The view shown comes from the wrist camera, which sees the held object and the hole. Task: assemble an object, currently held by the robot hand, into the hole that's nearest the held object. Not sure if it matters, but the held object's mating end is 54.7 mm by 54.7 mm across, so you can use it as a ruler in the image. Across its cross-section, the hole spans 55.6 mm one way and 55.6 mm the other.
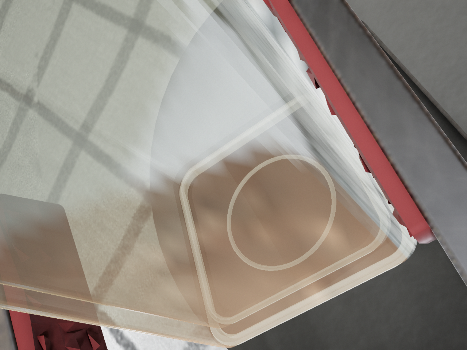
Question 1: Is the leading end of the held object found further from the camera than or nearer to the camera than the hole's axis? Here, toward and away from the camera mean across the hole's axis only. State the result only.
further
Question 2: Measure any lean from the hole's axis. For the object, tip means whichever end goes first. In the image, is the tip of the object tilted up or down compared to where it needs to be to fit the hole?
down
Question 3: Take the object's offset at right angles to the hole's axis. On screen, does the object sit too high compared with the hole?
No
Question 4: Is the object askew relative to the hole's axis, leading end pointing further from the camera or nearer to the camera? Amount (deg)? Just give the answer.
10 deg nearer
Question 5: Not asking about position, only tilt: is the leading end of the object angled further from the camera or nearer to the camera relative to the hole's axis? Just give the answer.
nearer
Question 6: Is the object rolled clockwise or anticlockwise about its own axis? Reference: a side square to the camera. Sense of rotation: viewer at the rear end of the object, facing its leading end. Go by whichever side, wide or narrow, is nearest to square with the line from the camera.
clockwise
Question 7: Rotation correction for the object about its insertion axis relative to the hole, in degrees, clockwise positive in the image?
-6
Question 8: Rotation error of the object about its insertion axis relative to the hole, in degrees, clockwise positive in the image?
+6
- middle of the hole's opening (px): (330, 151)
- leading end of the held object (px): (279, 210)
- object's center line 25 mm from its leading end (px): (223, 170)
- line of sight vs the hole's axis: 22 deg
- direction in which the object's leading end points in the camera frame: [0.55, 0.40, 0.73]
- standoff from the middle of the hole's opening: 10.7 mm
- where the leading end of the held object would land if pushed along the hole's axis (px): (295, 212)
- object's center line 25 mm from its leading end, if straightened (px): (227, 203)
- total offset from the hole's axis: 18.9 mm
